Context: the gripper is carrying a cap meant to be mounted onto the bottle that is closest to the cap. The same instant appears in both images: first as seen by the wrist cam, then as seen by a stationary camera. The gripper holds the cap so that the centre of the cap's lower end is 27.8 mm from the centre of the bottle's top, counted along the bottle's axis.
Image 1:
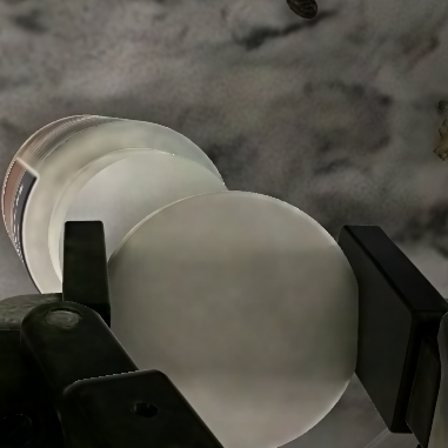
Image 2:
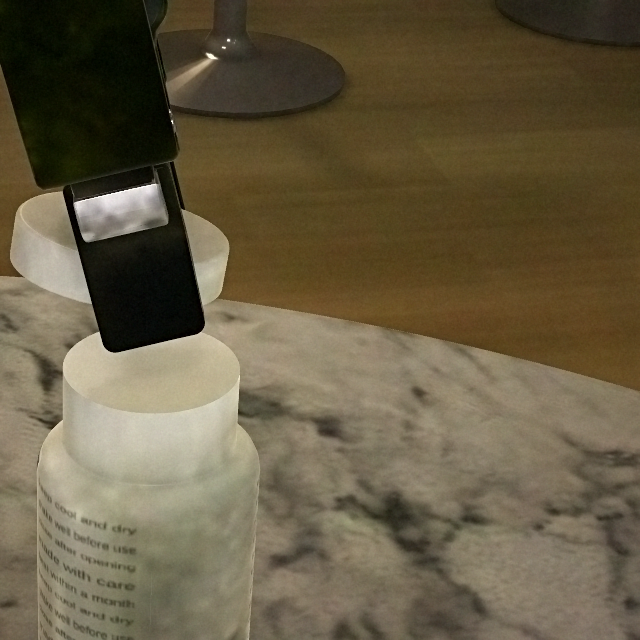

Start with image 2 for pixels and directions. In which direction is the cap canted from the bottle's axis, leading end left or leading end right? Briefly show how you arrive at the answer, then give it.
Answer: Leading end at (116, 271)
10 mm back along its center line: (123, 228)
If it were straight, that would be at (117, 229)
The difference has a component of 6.3 px right
At about 4.63 px/mm, that's 6.3 / 4.63 = 1.4 mm
Its back end leans asin(1.4 / 10) = 8° that way, so its leading end points left
Answer: left
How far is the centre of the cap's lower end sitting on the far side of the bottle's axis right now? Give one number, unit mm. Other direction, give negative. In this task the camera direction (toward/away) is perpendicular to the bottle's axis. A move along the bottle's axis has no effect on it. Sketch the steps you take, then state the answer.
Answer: Image 2: leading end at (116, 271), bottle at (151, 366)
Image 1: leading end at (219, 318), bottle at (152, 248)
Let g be the gap along the axis, d the offset away from image 2's camera, and s the offset to the right in image 2
s ≈ -8.2 mm
In image 2 it looks 20.7 mm out along the axis: 0.86 g + 0.5 d + 0.01 s = 20.7
In image 1 it looks 17.6 mm out along the axis: 0.29 g - 0.79 d - 0.54 s = 17.6
Solving: g = 27.9 mm, d = -6.4 mm
Answer: -6.4
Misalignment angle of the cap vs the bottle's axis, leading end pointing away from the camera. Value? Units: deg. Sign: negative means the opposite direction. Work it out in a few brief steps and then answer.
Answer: Leading end at (116, 271)
10 mm back along its center line: (123, 228)
If it were straight, that would be at (117, 229)
The difference has a component of 2.4 px farther from the camera
At about 2.0 px/mm, that's 2.4 / 2.0 = 1.2 mm
Its back end leans asin(1.2 / 10) = 7° that way, so its leading end points closer to the camera
Answer: -7
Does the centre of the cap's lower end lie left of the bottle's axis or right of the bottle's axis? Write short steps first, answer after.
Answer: Leading end at (116, 271), bottle at (151, 366)
Gap along the axis ≈ 27.8 mm
Pushed straight on, it lands at (115, 379)
Its miss has a component of 36.1 px left
Scale that way ≈ 4.39 px/mm
Offset = 36.1 / 4.39 = 8.2 mm
Answer: left
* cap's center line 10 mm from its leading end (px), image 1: (230, 324)
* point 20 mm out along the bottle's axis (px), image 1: (177, 266)
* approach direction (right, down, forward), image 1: [-0.11, -0.17, 0.98]
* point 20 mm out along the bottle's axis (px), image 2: (153, 289)
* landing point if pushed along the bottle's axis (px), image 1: (180, 286)
